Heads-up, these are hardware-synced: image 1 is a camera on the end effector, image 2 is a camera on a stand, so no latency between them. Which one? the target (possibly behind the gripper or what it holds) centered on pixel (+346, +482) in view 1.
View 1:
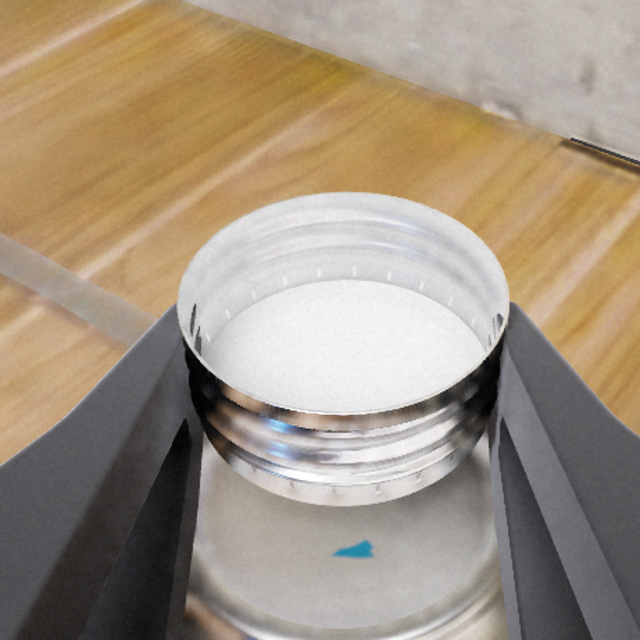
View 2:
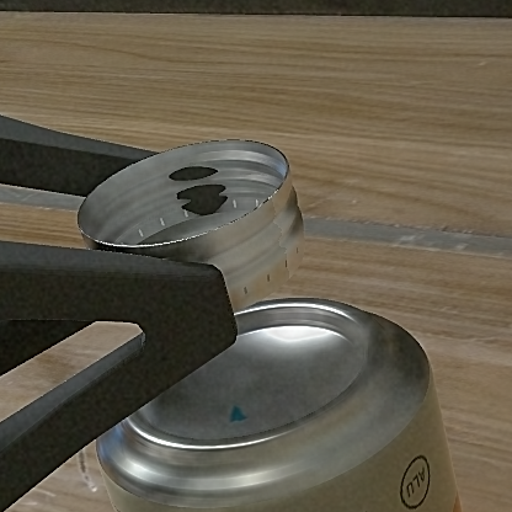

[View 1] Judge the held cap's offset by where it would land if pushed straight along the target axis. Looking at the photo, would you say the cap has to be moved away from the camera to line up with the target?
Yes
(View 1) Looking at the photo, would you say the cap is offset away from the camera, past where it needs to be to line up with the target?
No
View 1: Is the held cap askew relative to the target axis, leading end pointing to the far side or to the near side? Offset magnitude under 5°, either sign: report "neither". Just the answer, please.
neither
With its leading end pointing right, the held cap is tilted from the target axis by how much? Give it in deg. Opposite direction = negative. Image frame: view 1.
-1
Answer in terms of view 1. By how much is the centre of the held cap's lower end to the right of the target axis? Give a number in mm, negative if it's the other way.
1
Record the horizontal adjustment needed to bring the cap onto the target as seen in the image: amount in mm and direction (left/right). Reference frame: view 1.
1 mm left
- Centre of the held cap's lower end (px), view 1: [345, 390]
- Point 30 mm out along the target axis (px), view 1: [337, 328]
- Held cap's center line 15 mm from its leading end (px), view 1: [344, 302]
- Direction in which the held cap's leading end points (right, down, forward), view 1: [0.00, 0.78, 0.63]
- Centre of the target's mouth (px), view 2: [250, 366]
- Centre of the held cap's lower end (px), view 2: [207, 272]
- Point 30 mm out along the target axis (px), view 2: [209, 227]
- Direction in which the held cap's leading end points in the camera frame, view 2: [0.23, 0.83, 0.51]
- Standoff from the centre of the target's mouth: 22 mm
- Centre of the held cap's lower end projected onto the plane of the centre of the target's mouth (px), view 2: [236, 371]
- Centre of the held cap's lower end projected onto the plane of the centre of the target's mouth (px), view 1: [351, 497]
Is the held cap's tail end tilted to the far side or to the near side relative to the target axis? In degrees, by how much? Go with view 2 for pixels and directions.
Near side, 1°
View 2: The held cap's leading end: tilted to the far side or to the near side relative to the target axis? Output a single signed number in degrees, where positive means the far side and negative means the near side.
1
